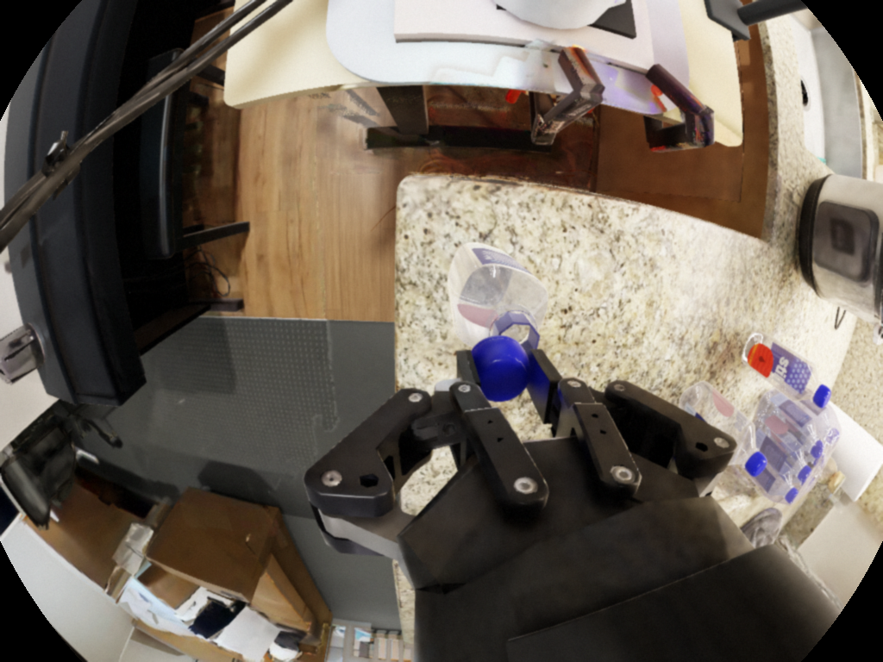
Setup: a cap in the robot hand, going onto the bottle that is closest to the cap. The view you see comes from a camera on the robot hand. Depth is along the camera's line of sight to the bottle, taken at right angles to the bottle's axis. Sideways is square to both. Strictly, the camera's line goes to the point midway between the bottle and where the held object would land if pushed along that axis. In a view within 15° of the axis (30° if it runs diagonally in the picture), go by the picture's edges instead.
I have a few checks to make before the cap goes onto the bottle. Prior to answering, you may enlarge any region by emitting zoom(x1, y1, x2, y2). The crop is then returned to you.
zoom(400, 250, 570, 420)
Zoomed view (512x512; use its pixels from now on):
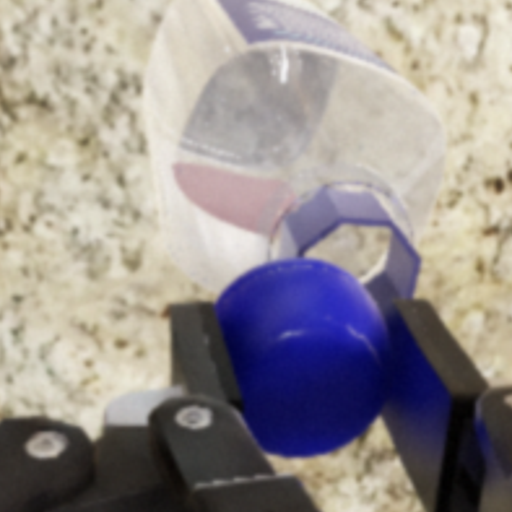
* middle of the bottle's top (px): (356, 279)
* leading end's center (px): (289, 330)
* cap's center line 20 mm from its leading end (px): (308, 396)
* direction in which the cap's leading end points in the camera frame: [-0.02, -0.46, 0.89]
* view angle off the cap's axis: 33.8°
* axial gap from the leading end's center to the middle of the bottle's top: 14 mm
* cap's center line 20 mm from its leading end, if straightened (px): (310, 387)
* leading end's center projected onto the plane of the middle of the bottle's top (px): (277, 296)
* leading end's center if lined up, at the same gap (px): (374, 312)
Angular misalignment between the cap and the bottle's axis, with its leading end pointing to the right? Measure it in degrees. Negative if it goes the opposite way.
2.3
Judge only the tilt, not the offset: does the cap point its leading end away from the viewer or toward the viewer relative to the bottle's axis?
toward
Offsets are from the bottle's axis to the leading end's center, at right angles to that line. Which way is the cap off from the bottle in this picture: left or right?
left
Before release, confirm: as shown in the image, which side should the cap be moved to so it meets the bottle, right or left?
Right
